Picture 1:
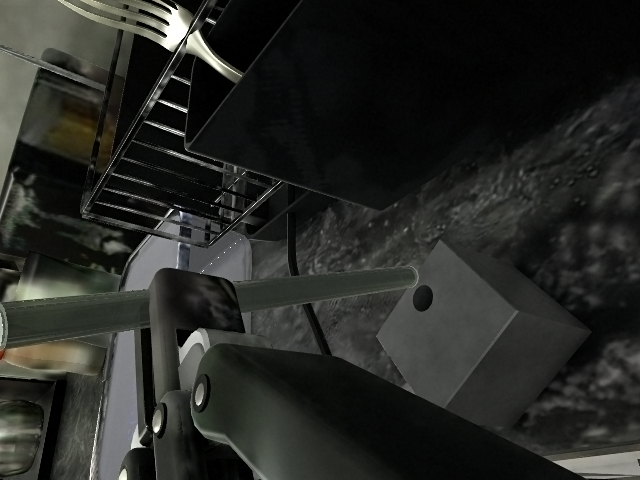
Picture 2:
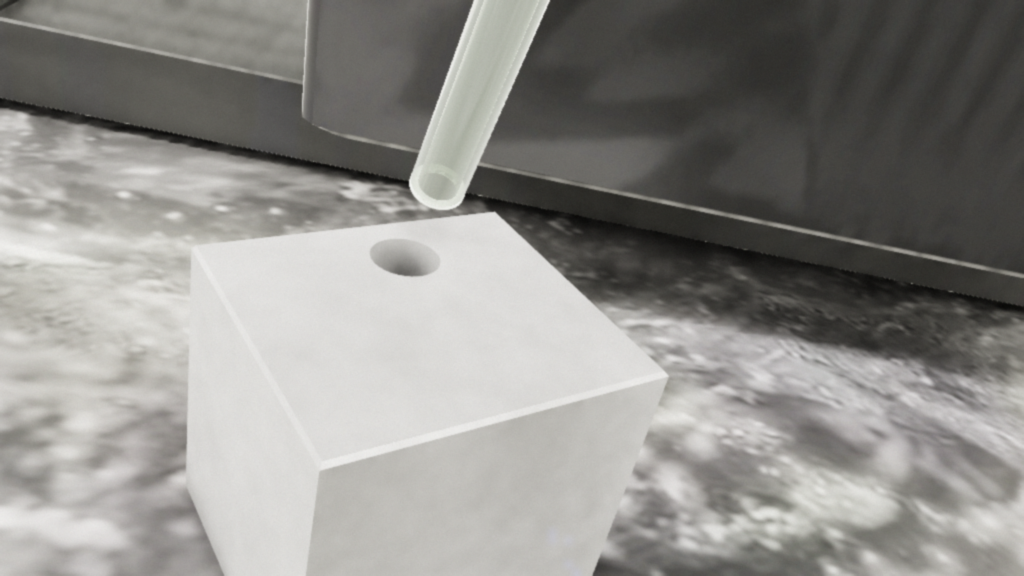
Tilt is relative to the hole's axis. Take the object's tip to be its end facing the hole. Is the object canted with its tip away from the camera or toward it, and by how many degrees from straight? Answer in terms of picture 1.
Tip away from the camera, 17.2°
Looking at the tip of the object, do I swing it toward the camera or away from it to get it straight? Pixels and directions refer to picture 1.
Toward
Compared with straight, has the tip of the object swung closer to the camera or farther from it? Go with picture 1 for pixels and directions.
farther
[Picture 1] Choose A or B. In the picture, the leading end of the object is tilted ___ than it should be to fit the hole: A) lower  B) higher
B
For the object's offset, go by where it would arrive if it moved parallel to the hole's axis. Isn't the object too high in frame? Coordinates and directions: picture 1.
Yes
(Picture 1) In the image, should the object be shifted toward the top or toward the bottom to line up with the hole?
Toward the bottom
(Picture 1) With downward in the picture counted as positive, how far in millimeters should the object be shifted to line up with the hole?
+8 mm
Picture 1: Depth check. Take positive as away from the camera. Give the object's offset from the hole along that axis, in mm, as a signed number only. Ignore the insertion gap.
+1
